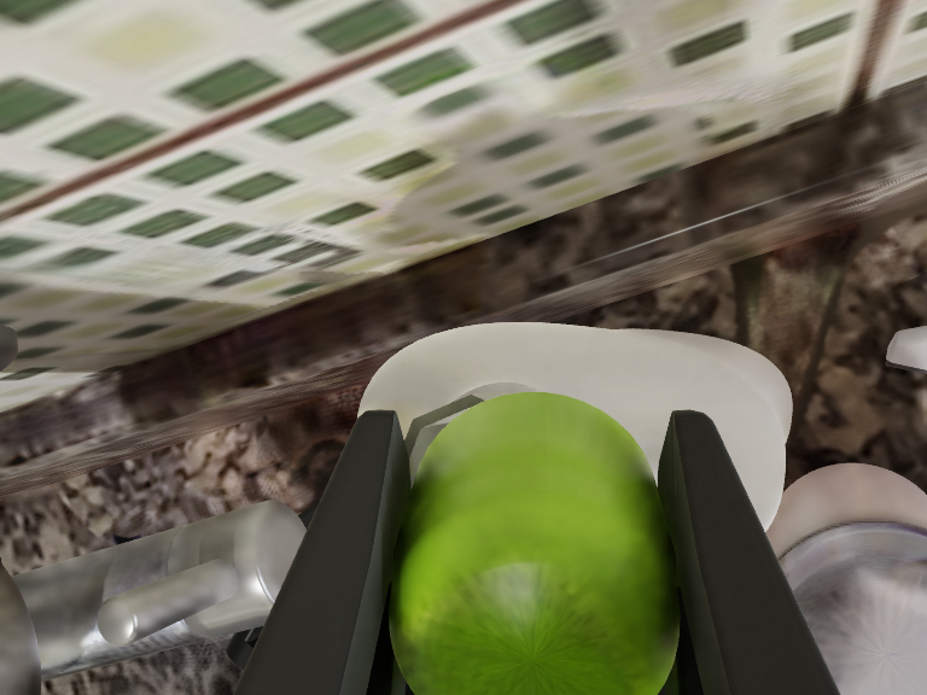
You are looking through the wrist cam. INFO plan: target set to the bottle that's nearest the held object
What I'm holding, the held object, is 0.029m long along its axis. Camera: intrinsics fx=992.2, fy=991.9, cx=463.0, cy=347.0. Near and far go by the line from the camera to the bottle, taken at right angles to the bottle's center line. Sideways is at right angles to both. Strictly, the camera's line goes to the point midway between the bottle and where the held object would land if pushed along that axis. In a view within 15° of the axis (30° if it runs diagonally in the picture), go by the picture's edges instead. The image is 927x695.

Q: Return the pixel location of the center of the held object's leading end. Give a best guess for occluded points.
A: (534, 504)

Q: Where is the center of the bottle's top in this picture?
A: (471, 482)

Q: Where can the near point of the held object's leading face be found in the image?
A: (642, 446)

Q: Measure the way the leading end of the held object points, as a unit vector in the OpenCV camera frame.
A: [0.07, -0.27, 0.96]

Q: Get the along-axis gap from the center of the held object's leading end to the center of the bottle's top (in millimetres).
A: 9.5

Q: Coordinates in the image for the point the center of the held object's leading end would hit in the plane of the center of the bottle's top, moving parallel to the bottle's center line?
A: (553, 492)

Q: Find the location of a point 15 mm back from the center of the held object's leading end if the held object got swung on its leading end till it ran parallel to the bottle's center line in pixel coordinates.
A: (495, 529)

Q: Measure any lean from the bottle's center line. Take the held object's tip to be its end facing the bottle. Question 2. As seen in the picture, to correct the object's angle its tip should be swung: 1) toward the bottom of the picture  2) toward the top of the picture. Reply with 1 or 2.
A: 1

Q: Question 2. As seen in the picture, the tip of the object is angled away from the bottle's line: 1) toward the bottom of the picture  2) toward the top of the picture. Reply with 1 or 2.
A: 2

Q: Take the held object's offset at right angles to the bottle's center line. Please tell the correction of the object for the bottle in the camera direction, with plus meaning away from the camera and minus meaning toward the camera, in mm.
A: +8.5 mm

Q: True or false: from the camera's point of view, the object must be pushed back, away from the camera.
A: True

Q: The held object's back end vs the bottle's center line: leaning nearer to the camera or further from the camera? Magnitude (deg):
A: 4.2° nearer

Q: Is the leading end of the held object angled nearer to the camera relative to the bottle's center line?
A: No
